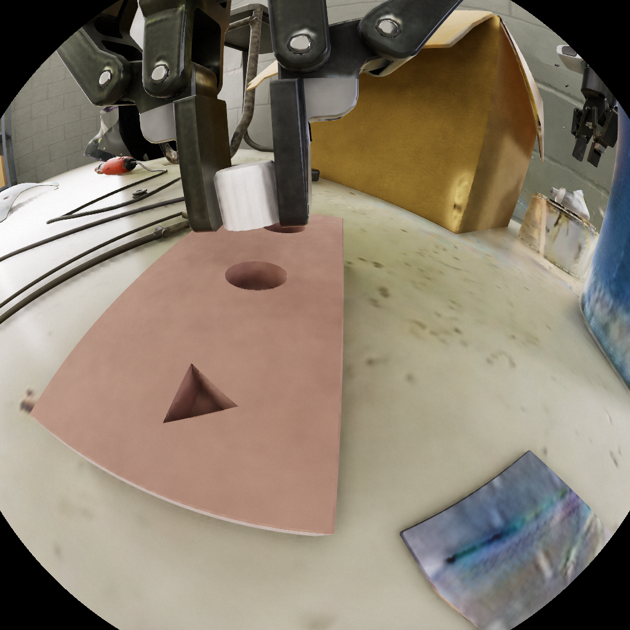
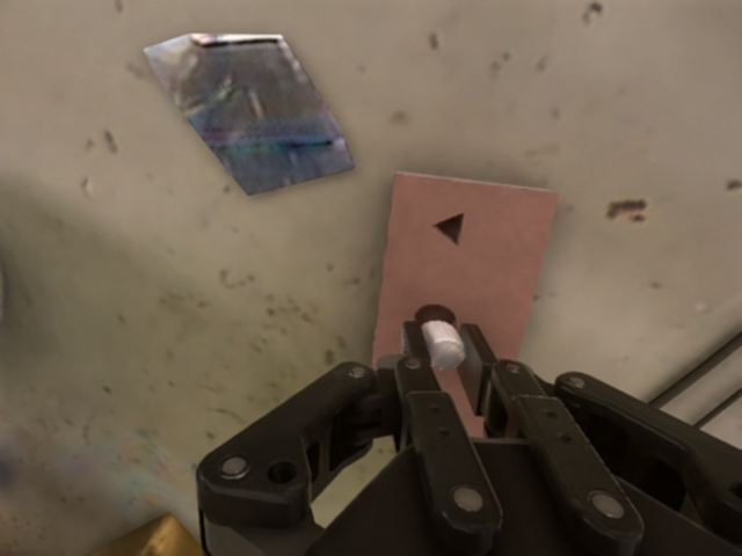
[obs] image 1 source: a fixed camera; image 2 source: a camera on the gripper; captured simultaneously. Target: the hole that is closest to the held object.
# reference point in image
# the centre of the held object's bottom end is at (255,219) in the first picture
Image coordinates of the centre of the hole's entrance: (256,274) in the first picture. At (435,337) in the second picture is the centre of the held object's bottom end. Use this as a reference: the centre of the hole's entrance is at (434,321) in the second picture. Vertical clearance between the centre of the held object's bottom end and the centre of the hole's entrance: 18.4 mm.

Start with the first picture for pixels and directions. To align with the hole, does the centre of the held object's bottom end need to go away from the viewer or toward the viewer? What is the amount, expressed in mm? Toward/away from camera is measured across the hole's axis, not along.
0 mm
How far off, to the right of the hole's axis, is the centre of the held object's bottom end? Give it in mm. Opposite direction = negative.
0
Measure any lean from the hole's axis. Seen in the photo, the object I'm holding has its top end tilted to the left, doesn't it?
Yes
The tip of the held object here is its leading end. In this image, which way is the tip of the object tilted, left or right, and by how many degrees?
Right, 12 degrees
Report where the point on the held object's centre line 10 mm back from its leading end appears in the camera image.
(248,186)
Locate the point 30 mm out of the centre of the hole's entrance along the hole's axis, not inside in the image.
(256,179)
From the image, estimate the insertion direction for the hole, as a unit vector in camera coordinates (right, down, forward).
[-0.11, 0.76, 0.64]
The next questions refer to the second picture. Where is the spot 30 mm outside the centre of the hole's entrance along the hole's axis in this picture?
(436,350)
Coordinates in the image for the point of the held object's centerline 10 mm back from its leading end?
(441,347)
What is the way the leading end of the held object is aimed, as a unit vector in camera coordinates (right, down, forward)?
[-0.08, -0.29, 0.95]
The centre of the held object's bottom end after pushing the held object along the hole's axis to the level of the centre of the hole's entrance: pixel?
(434,320)
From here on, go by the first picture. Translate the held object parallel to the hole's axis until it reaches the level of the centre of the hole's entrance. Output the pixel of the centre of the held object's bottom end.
(256,274)
